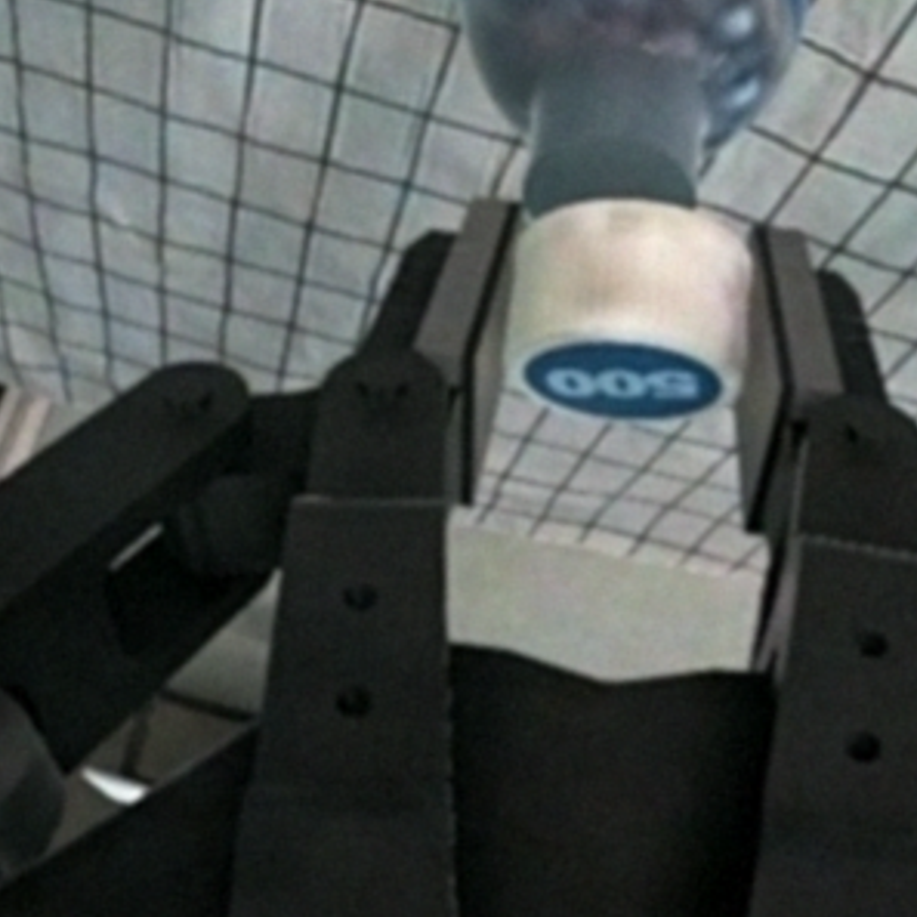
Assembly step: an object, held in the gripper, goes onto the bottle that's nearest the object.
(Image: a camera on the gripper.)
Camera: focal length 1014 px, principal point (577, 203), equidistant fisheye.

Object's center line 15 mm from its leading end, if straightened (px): (624, 359)
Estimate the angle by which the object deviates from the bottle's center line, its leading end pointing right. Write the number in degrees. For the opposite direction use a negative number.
-0.6
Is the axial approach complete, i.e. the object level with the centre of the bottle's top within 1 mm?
No
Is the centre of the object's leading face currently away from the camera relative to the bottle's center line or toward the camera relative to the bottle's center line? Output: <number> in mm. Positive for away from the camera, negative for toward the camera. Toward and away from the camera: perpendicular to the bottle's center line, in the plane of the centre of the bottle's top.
-2.5
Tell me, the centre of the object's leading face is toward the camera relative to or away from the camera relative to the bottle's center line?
Toward
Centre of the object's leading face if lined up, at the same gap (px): (600, 273)
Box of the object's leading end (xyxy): [515, 199, 751, 318]
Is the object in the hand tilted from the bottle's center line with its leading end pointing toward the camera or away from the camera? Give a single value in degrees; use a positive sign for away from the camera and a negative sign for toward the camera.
-9.6
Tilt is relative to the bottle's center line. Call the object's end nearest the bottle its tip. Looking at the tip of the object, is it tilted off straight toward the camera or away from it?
Toward
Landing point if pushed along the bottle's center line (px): (639, 191)
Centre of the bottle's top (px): (609, 200)
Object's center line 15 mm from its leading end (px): (624, 368)
